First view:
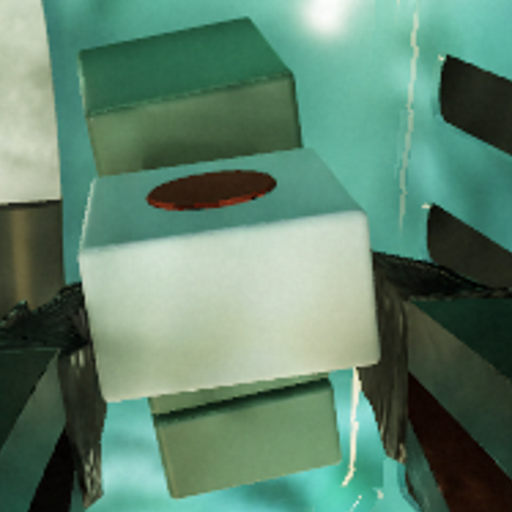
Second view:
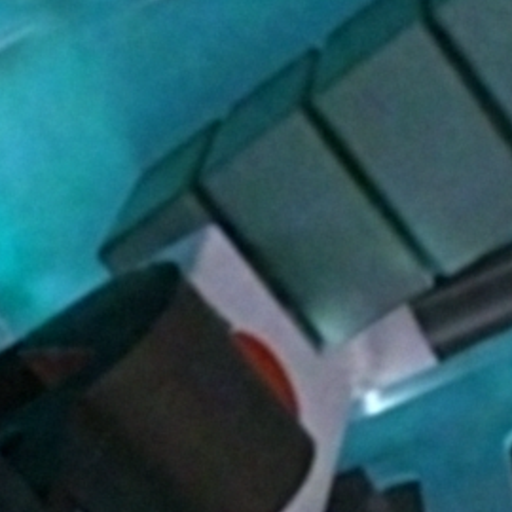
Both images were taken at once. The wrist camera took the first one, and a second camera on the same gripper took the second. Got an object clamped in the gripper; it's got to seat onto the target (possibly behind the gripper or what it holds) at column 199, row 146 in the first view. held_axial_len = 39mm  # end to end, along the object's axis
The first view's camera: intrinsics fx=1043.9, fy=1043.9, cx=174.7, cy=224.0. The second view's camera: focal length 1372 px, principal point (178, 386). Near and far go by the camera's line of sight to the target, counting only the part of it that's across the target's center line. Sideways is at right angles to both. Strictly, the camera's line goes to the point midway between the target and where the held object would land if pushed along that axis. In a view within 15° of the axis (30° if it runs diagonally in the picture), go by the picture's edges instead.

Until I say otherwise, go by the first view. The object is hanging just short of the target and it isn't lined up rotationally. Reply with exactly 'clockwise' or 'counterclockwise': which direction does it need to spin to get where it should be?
counterclockwise

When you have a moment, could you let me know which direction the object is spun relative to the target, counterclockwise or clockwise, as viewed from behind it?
Clockwise

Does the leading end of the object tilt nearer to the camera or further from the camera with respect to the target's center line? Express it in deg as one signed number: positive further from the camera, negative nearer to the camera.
11

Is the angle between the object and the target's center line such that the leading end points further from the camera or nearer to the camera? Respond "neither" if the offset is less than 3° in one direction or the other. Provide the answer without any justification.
further

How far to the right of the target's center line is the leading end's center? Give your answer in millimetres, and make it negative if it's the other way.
-2.8

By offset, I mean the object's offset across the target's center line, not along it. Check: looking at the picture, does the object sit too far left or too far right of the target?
Too far left

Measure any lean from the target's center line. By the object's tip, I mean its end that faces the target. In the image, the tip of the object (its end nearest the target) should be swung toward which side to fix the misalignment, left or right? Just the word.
left

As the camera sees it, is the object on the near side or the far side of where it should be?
the far side

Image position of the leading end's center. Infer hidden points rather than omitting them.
(211, 223)

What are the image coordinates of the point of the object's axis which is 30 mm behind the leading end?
(226, 285)

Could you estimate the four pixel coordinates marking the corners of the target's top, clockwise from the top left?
(83, 114), (295, 70), (309, 178), (107, 220)

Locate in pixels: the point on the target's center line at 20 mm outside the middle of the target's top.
(218, 193)

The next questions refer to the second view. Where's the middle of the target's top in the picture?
(207, 307)

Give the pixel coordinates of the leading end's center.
(232, 339)

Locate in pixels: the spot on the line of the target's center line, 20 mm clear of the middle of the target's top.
(188, 363)

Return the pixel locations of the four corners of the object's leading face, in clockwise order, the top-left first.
(108, 280), (214, 219), (355, 398), (248, 446)

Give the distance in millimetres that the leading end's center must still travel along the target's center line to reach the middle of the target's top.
16.6 mm

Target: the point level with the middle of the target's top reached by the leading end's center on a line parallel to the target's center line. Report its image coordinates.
(245, 294)

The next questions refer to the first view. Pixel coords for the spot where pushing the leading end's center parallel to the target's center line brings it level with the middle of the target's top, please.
(196, 182)
